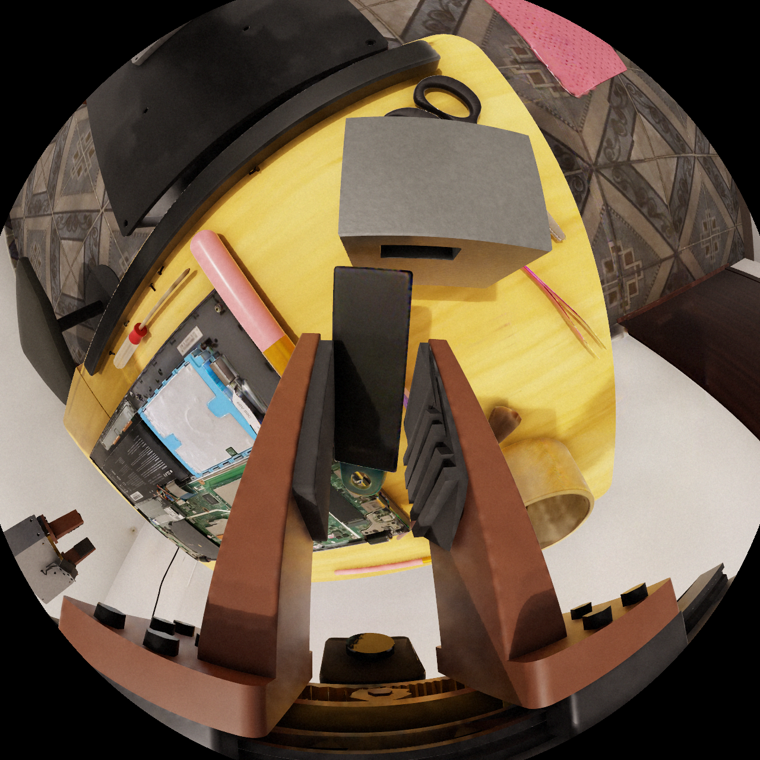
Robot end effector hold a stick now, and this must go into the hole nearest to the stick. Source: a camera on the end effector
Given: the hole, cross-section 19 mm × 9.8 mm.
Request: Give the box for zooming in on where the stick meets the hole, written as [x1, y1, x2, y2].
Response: [130, 150, 570, 590]
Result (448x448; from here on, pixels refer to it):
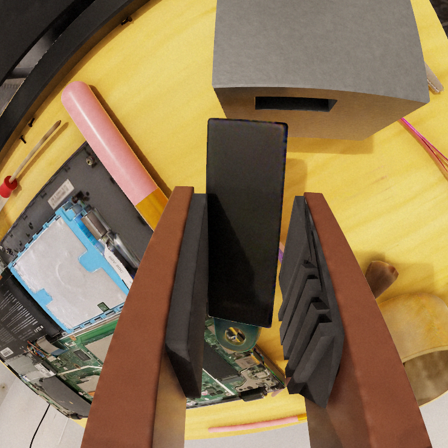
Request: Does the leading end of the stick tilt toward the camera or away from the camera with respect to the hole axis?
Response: toward
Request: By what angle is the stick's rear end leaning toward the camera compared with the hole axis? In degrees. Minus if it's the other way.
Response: -14
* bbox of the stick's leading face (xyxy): [207, 117, 288, 123]
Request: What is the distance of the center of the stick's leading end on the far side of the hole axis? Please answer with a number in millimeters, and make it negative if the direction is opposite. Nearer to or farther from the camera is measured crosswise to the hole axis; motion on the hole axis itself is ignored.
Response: -0.9
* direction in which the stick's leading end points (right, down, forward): [0.07, -0.93, -0.35]
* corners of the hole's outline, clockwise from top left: (254, 96), (338, 99), (328, 112), (255, 109)
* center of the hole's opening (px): (294, 104)
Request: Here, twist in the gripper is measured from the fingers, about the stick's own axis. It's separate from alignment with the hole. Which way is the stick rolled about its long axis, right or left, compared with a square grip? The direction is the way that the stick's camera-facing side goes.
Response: left
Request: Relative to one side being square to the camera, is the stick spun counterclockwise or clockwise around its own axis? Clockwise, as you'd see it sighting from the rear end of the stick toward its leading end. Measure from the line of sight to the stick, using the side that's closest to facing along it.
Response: counterclockwise
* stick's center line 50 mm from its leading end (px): (239, 303)
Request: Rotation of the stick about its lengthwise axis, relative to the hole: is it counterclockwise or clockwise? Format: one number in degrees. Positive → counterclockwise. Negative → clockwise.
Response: 4
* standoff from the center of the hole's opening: 4.3 mm
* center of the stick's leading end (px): (249, 119)
